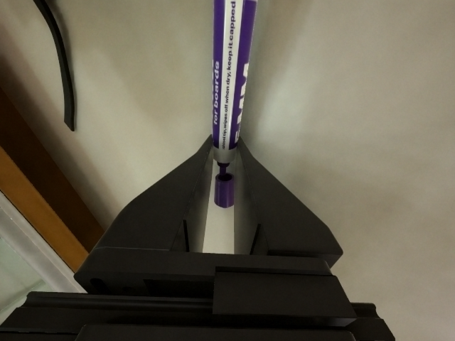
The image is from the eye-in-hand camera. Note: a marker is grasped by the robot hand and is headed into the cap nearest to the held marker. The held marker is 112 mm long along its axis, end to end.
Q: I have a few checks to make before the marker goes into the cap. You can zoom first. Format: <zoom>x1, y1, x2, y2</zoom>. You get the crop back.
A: <zoom>170, 100, 270, 200</zoom>
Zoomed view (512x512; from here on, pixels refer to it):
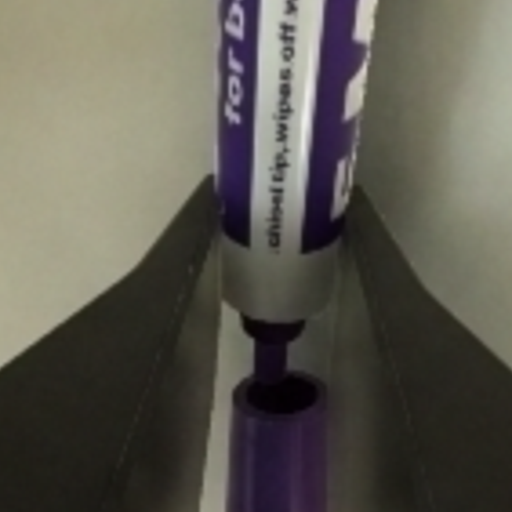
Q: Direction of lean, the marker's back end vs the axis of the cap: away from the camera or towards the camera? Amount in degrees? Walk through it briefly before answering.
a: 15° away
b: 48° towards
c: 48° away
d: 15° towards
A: If it were straight, the marker would be seen about 59° from end-on
It's seen about 44° from end-on
Its back end leans 59 - 44 = 15° towards the camera, so its leading end points away from the camera
Answer: d
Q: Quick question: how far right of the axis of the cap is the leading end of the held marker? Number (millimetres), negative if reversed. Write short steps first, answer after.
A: Leading end at (268,382), cap at (281,393)
Gap along the axis ≈ 0.6 mm
Pushed straight in, it lands at (268,385)
Its miss has a component of 13.4 px left
Scale that way ≈ 6.59 px/mm
Offset = 13.4 / 6.59 = 2.0 mm
Answer: -2.0
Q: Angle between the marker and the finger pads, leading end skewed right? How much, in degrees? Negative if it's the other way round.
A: 0
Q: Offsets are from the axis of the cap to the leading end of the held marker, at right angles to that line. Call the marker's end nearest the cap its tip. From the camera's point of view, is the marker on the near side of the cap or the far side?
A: The far side.
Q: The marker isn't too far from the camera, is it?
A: Yes, it is.
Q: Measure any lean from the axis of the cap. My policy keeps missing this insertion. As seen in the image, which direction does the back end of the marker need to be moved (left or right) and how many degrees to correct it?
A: Left, 3 degrees
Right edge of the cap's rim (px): (319,393)
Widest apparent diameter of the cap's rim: 74 px
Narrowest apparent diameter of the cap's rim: 39 px
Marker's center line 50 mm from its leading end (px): (292,66)
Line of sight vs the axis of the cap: 58°
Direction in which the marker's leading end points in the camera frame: [-0.07, 0.72, 0.69]
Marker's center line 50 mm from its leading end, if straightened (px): (266,33)
